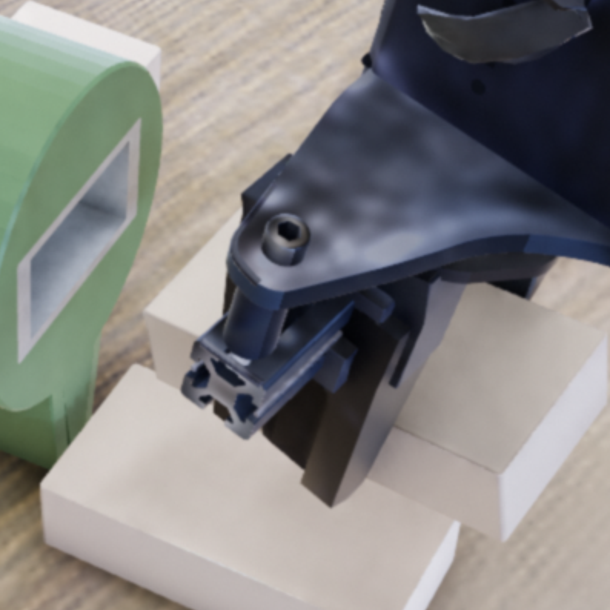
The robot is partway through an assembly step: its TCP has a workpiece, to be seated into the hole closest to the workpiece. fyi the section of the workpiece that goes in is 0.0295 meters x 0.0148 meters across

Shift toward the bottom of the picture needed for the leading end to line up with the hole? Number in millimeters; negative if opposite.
+0.3

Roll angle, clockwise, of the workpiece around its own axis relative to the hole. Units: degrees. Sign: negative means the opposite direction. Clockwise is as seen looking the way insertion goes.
-7

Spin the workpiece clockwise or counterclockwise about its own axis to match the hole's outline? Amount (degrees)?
7° clockwise

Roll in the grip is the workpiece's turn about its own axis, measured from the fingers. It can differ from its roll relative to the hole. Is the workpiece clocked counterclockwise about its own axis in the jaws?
yes

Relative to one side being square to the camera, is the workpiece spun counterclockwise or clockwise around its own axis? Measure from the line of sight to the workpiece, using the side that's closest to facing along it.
clockwise

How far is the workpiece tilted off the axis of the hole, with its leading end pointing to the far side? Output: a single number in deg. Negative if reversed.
+12

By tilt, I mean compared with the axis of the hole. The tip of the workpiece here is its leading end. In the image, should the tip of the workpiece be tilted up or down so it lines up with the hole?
down

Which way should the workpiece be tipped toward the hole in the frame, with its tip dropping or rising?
dropping
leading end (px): (206, 282)
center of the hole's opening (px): (80, 238)
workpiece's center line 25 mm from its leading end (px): (345, 343)
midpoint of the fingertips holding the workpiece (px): (363, 377)
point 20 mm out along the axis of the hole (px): (198, 282)
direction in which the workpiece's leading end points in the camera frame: [-0.83, -0.33, 0.46]
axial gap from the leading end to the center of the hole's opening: 21.1 mm
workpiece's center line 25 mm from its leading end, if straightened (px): (359, 338)
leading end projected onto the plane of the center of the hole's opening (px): (82, 236)
